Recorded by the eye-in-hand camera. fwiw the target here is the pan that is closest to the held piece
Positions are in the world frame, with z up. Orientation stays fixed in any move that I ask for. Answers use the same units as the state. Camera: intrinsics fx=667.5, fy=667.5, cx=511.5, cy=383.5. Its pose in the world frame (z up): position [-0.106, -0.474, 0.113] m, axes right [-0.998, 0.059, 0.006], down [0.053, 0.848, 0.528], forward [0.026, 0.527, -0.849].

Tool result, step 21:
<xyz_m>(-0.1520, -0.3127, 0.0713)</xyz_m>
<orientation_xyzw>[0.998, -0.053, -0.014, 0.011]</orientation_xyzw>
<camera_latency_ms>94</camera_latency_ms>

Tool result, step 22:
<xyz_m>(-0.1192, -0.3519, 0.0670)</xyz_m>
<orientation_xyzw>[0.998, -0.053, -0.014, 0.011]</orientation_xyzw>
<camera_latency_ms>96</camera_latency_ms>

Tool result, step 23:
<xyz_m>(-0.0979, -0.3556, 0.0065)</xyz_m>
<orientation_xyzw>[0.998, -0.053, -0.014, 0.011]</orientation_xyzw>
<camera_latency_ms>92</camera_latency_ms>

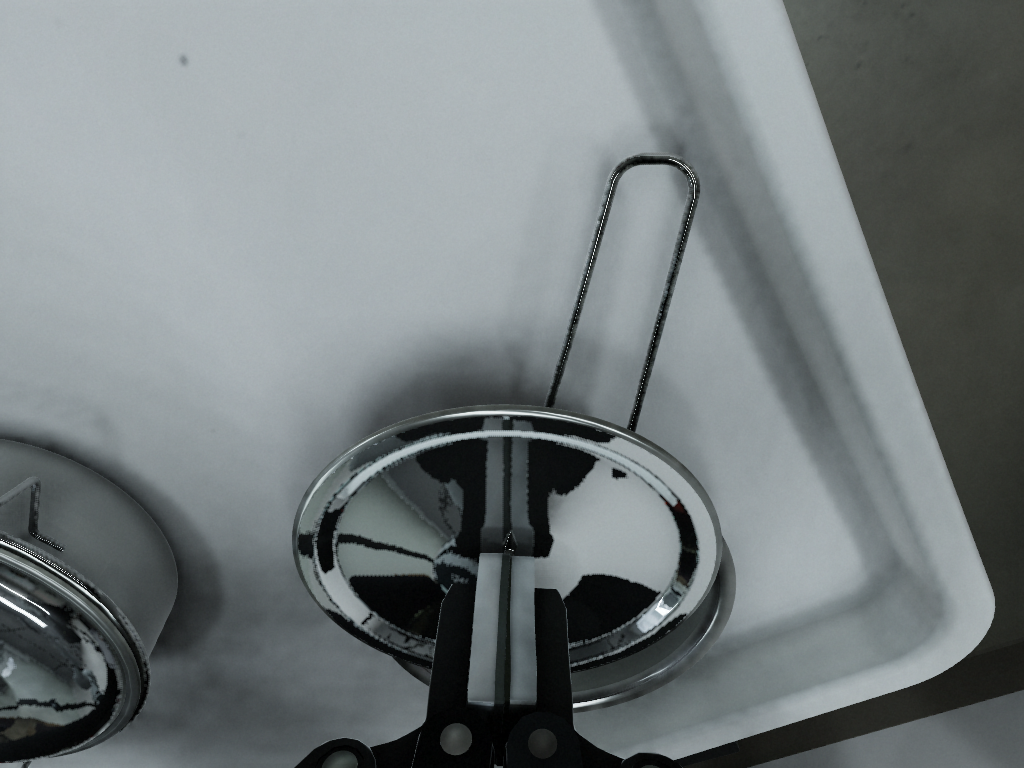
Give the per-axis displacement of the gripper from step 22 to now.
(0.0213, -0.0037, -0.0605)
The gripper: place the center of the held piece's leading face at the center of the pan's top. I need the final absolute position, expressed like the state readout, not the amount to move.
(-0.1080, -0.3290, -0.0008)
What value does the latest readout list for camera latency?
92 ms
